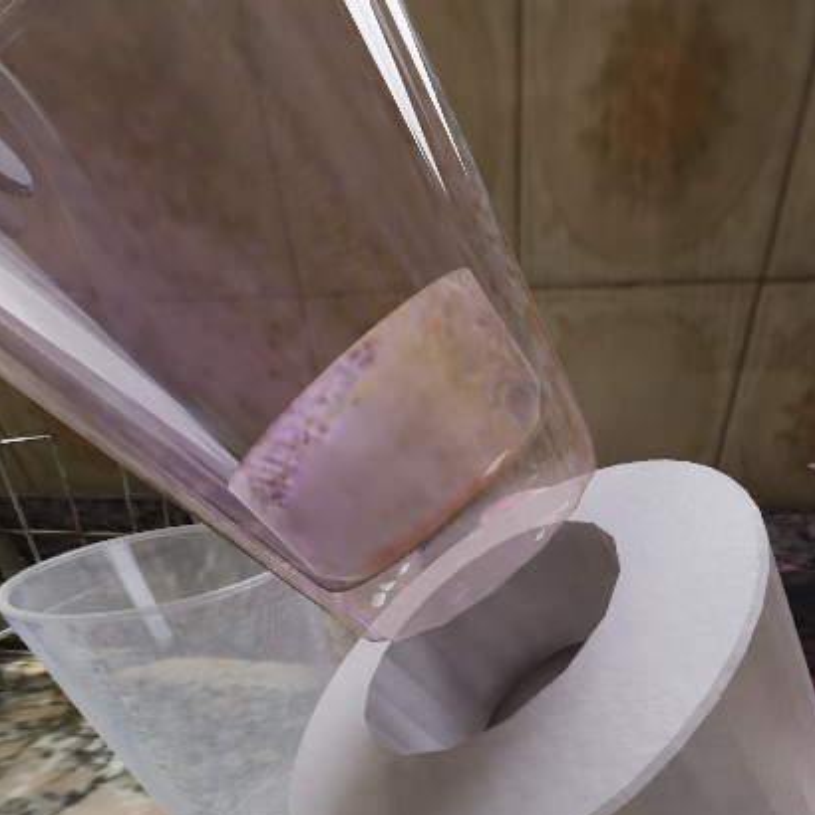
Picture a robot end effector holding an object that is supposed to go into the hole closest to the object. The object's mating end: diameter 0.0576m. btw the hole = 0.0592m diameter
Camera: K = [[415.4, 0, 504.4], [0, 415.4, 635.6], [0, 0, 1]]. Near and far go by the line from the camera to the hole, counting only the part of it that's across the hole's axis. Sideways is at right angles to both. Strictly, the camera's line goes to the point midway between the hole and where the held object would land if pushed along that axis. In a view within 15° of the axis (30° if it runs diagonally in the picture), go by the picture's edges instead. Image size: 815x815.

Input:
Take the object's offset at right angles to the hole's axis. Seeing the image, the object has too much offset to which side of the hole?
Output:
The right
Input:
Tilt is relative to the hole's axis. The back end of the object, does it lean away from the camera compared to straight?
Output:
Yes
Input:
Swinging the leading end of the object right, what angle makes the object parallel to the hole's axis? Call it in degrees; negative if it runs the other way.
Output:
-1
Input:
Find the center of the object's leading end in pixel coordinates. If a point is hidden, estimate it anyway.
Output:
(475, 543)
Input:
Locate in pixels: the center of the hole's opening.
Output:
(478, 619)
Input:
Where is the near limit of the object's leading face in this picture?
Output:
(518, 580)
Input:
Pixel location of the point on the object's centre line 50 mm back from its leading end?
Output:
(220, 228)
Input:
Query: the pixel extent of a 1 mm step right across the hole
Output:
5.1
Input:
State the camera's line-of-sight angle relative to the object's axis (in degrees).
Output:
74°
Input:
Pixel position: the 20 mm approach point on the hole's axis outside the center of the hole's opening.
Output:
(409, 541)
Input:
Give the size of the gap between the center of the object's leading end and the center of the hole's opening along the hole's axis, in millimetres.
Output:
12.7 mm
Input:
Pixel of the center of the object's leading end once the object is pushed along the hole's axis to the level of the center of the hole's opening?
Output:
(514, 593)
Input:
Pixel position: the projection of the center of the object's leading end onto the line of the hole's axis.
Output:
(436, 572)
